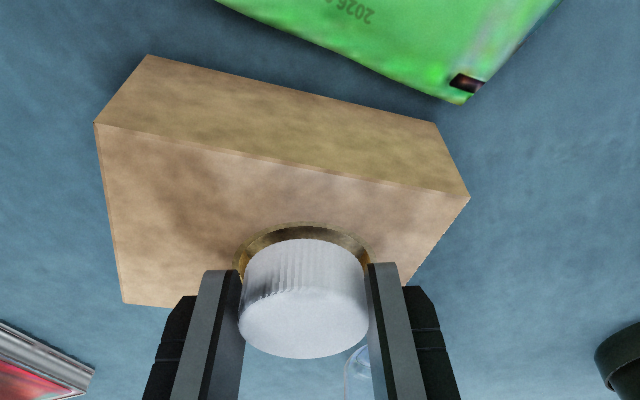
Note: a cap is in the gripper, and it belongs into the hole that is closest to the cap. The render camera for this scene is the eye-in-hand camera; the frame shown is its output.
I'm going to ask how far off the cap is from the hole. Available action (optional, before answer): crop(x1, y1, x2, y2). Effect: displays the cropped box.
crop(210, 160, 430, 380)
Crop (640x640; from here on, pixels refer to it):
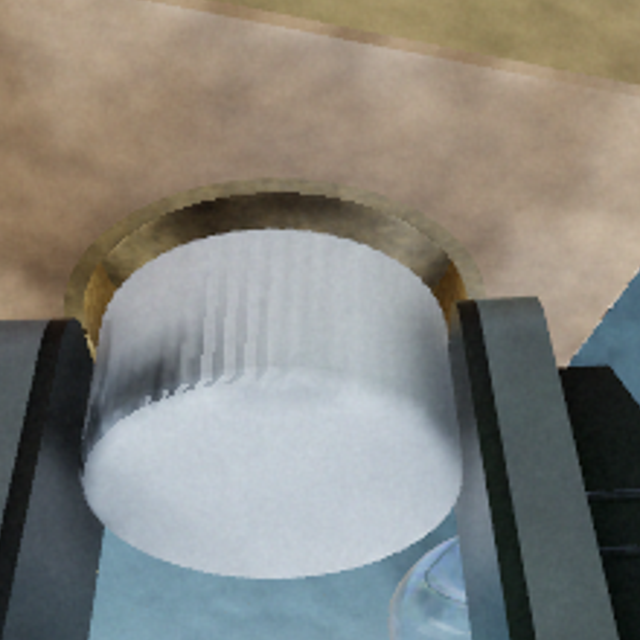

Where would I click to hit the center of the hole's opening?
(277, 322)

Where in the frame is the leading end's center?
(274, 335)

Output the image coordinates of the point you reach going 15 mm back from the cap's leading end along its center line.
(273, 483)

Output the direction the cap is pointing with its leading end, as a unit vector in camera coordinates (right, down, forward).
[-0.02, -0.66, 0.75]

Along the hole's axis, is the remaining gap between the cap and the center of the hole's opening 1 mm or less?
No

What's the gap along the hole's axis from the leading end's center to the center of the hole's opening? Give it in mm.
4.2 mm

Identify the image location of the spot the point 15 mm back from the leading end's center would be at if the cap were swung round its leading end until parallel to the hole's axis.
(274, 486)

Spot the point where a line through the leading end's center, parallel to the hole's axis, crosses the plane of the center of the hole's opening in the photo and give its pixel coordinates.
(274, 299)

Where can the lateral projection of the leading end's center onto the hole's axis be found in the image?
(277, 358)

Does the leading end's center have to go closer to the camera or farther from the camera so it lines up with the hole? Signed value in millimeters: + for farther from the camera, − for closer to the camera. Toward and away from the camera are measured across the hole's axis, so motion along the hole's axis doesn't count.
3.7

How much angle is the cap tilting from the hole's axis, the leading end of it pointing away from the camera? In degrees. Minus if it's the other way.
2

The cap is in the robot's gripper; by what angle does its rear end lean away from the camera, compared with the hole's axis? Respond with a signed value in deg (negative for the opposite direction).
-2

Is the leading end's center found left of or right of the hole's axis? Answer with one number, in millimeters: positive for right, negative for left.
-0.2

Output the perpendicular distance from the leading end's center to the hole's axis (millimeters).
3.7 mm
